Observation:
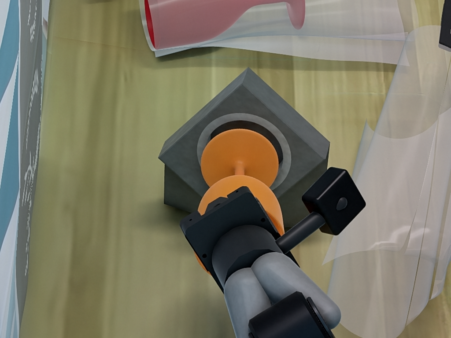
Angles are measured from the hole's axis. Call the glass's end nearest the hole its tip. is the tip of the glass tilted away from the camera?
yes

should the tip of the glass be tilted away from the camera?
no

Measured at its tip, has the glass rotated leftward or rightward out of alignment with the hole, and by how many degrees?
Leftward, 7.8°

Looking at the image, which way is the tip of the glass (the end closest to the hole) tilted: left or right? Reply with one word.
left

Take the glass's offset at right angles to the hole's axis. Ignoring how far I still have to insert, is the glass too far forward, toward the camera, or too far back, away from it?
It's too far back.
